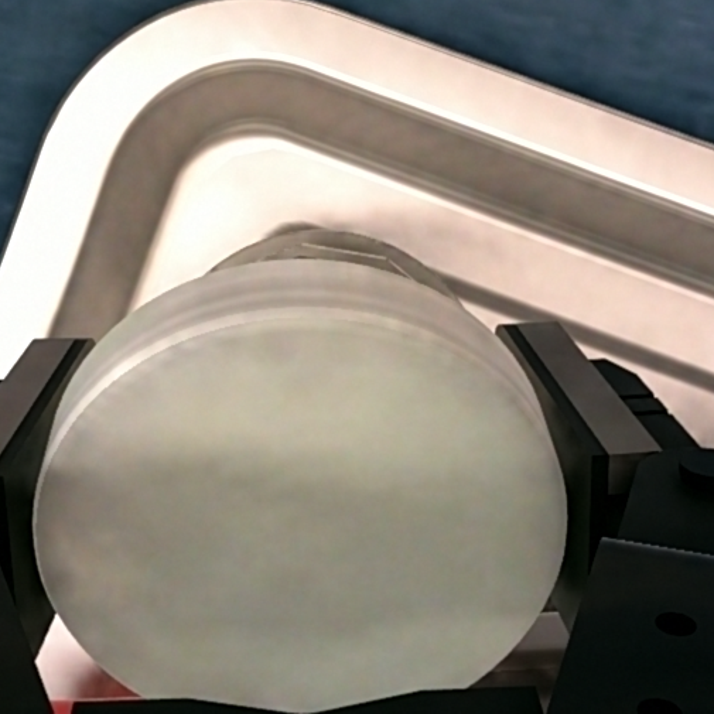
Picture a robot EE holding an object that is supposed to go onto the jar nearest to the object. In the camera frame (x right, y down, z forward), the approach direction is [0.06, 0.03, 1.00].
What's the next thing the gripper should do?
Tilt the object's tail end 4° to the left and 26° toward the top of the picture, pivoting on its leading end. Then push it straight on.
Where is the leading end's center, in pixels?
(299, 476)
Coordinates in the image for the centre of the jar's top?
(315, 417)
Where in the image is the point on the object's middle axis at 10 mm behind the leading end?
(301, 540)
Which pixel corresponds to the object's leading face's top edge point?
(301, 256)
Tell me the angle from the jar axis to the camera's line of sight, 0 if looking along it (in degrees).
10°
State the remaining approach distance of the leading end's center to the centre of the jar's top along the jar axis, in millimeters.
Hard to tell when looking along the axis: roughly 32 to 51 mm. A side view would help.
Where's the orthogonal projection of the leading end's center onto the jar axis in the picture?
(298, 476)
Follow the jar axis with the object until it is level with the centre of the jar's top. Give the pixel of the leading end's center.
(316, 417)
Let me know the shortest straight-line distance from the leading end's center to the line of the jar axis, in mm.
0.1 mm
